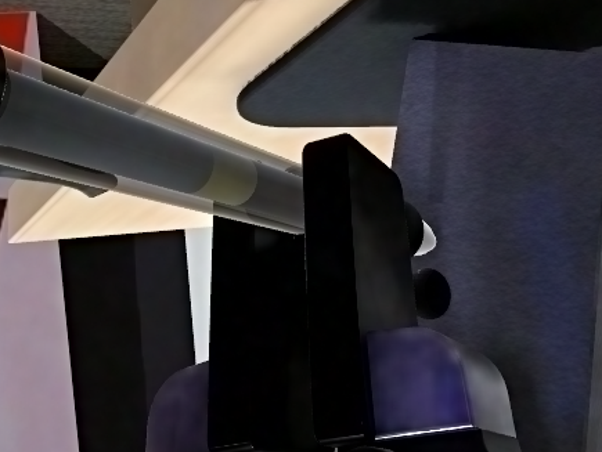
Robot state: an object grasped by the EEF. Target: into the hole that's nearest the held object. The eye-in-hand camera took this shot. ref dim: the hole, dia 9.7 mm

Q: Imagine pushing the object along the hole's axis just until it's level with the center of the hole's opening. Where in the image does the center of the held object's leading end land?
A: (430, 241)

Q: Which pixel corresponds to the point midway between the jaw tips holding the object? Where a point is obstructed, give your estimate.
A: (307, 173)

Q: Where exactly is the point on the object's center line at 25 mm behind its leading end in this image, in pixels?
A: (380, 226)

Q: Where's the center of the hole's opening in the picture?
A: (428, 293)

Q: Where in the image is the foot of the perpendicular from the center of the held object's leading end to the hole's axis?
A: (425, 293)

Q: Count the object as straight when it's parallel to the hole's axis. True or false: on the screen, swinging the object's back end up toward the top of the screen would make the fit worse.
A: True

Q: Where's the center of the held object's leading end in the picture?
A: (427, 241)
